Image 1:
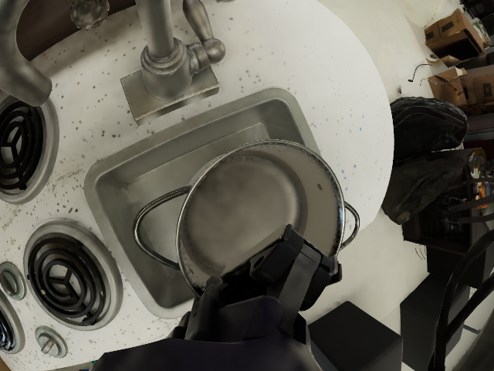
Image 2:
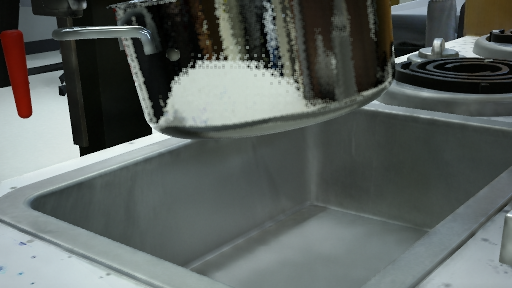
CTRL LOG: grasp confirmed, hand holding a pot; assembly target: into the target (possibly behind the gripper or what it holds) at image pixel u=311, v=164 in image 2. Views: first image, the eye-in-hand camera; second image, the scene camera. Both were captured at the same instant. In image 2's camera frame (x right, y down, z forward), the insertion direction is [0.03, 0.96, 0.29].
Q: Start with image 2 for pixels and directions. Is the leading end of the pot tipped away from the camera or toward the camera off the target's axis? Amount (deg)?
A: toward, 1 deg
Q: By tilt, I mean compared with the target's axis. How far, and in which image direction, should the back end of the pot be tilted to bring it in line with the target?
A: 9° to the right
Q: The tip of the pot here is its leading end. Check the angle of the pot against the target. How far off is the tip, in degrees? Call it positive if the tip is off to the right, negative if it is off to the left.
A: +9°
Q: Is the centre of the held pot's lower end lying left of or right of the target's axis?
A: left
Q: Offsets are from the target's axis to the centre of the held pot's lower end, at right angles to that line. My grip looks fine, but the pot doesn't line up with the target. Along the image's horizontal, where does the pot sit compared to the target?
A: To the left of it.
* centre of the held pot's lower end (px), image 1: (243, 216)
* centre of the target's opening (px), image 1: (221, 204)
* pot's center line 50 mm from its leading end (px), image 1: (267, 233)
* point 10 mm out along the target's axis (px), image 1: (222, 205)
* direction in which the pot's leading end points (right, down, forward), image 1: [-0.36, -0.11, 0.93]
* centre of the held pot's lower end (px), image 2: (272, 109)
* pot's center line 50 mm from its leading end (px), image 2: (252, 3)
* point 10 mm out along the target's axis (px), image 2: (311, 144)
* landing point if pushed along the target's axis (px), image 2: (273, 165)
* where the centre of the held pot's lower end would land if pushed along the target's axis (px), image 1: (237, 212)
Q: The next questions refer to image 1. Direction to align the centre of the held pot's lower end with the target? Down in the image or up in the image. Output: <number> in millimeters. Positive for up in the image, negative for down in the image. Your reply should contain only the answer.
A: 8.8
